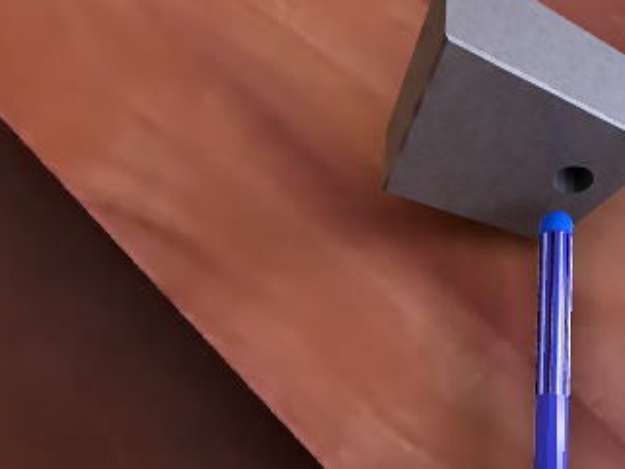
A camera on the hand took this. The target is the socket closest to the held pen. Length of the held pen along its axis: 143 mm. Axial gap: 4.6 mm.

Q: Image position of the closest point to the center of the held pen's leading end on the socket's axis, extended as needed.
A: (572, 201)

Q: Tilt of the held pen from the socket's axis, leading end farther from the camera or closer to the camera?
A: Closer

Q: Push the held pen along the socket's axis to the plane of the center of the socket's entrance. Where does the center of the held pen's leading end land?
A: (556, 196)

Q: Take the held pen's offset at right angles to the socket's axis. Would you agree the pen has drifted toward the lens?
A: No

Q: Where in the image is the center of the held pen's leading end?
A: (556, 216)

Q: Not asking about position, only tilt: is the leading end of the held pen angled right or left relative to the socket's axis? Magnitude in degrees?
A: Right, 1.1°

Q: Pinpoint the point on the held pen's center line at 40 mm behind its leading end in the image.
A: (551, 410)

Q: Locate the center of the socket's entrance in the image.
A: (572, 180)
